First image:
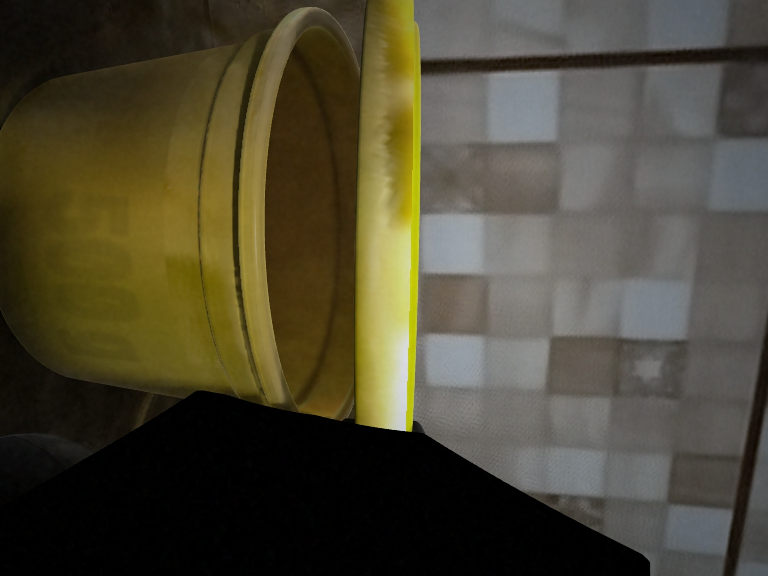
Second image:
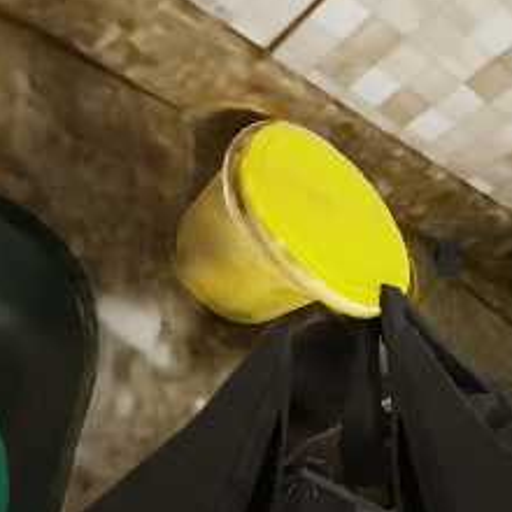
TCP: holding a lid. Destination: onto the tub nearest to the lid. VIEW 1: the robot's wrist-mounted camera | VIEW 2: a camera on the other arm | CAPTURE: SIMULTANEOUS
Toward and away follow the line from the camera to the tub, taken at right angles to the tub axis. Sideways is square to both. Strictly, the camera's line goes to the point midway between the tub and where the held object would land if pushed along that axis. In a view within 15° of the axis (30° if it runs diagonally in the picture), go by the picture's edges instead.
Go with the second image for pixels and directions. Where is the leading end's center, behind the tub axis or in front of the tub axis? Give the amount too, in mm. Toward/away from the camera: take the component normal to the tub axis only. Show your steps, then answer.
The second image: leading end at [324, 219], tub at [312, 203]
The first image: leading end at [369, 247], tub at [338, 231]
Let g be the gap along the axis, d the offset away from the second image's camera, and s the offset downward in the second image
s ≈ 11.2 mm
In the second image it looks 0.4 mm out along the axis: 0.78 g + 0.63 d - 0.01 s = 0.4
In the first image it looks 7.6 mm out along the axis: 0.96 g + 0.24 d - 0.11 s = 7.6
Solving: g = 13.0 mm, d = -15.3 mm
Answer: in front, 15.3 mm
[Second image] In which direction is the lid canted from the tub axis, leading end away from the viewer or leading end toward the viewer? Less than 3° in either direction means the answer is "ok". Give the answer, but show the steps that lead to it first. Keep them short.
If it were straight, the lid would be seen about 51° from end-on
It's seen about 61° from end-on
Its back end leans 61 - 51 = 10° away from the viewer, so its leading end points toward the viewer
Answer: toward
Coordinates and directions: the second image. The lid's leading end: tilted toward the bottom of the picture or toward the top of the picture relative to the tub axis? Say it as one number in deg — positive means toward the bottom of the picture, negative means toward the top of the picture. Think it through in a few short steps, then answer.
Leading end at [324, 219]
10 mm back along its center line: [337, 208]
If it were straight, that would be at [336, 210]
The difference has a component of 1.1 px toward the top of the picture
At about 1.89 px/mm, that's 1.1 / 1.89 = 0.6 mm
Its back end leans asin(0.6 / 10) = 3° that way, so its leading end points toward the bottom of the picture
Answer: 3
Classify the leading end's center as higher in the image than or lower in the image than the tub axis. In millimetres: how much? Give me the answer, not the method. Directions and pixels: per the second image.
lower, 11.2 mm
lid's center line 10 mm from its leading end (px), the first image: [410, 248]
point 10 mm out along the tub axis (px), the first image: [373, 231]
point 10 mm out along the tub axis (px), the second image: [323, 195]
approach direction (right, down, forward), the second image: [-0.68, 0.49, 0.54]
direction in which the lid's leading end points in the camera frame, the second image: [-0.71, 0.59, 0.39]
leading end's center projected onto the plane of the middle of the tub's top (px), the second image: [309, 229]
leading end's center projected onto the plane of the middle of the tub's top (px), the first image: [318, 247]
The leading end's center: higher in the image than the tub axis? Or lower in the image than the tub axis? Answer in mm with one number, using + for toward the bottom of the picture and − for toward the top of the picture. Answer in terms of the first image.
4.2
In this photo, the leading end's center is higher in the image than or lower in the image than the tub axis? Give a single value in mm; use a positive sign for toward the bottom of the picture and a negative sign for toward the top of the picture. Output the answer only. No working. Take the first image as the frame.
4.2
